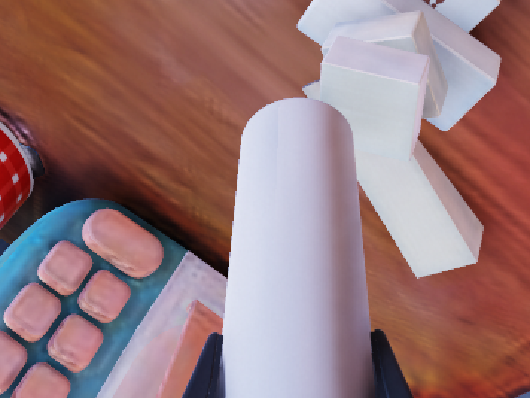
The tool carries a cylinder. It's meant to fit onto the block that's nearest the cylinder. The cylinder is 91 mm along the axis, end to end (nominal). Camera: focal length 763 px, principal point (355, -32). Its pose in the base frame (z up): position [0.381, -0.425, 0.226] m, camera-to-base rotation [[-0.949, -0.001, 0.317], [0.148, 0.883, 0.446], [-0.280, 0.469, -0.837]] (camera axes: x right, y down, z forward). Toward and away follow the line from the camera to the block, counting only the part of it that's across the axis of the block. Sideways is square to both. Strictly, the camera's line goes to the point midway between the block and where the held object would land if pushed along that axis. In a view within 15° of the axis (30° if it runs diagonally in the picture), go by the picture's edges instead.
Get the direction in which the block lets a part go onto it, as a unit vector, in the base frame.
[0.00, 0.00, -1.00]
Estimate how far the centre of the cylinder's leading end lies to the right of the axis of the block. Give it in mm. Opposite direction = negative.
-14.1
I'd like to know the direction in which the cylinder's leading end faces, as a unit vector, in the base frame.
[0.35, -0.06, -0.93]
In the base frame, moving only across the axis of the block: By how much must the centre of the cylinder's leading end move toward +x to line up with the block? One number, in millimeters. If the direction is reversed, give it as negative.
-13.1
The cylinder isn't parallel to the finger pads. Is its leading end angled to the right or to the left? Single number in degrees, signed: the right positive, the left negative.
-1
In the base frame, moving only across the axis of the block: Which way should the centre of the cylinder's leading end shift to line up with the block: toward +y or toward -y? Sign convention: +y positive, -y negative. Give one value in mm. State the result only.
5.5
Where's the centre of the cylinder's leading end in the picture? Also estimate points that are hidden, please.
(297, 140)
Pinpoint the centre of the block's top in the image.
(366, 113)
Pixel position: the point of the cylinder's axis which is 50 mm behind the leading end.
(300, 300)
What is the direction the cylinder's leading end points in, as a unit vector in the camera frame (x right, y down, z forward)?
[-0.08, -0.49, 0.87]
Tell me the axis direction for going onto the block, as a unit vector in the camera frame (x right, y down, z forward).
[0.28, -0.47, 0.84]
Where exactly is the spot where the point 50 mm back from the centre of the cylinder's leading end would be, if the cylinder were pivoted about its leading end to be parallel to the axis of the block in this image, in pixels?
(218, 292)
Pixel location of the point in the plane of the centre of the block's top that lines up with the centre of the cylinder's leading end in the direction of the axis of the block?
(320, 96)
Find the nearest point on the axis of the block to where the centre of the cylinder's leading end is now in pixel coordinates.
(346, 159)
